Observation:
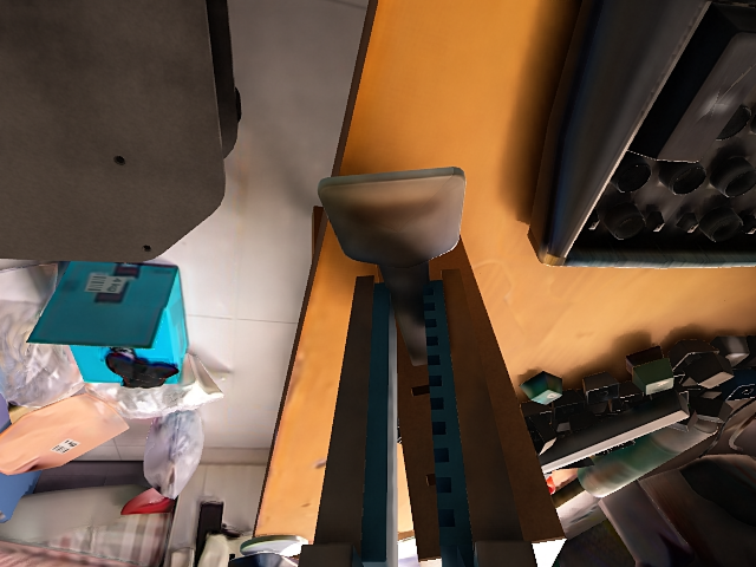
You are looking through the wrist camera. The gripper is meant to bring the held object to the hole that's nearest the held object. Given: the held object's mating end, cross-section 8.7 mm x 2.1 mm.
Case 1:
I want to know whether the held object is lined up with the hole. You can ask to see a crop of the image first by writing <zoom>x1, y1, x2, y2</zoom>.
<zoom>280, 220, 490, 430</zoom>
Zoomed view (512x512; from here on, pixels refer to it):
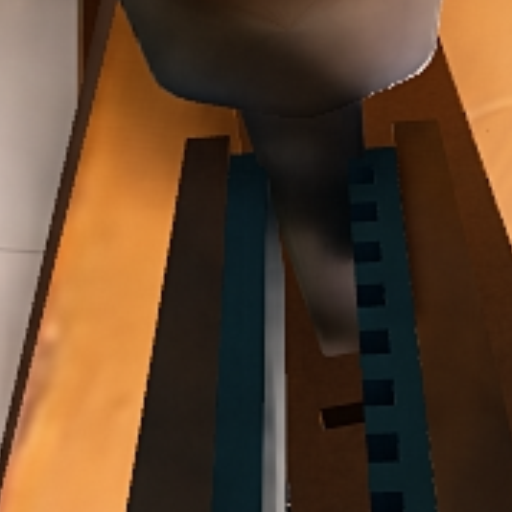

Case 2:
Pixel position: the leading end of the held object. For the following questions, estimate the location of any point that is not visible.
(347, 348)

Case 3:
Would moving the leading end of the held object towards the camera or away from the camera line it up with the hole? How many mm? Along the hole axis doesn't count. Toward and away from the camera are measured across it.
2.6 mm away

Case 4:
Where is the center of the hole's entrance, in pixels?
(359, 412)

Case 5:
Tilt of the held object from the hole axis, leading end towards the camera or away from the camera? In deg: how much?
4.4° away

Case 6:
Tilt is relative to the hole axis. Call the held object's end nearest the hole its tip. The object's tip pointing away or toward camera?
away

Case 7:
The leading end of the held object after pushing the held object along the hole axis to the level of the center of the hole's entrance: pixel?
(363, 432)

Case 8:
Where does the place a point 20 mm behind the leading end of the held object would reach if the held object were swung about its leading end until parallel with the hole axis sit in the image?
(325, 229)

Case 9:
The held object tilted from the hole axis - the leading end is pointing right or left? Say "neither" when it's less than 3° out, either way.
neither

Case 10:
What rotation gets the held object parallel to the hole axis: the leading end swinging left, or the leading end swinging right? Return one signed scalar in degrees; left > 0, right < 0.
-0.6

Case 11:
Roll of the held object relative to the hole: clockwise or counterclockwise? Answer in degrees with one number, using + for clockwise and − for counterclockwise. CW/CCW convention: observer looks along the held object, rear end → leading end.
+6.5

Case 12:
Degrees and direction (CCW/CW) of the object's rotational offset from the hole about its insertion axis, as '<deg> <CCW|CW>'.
6.5 CW
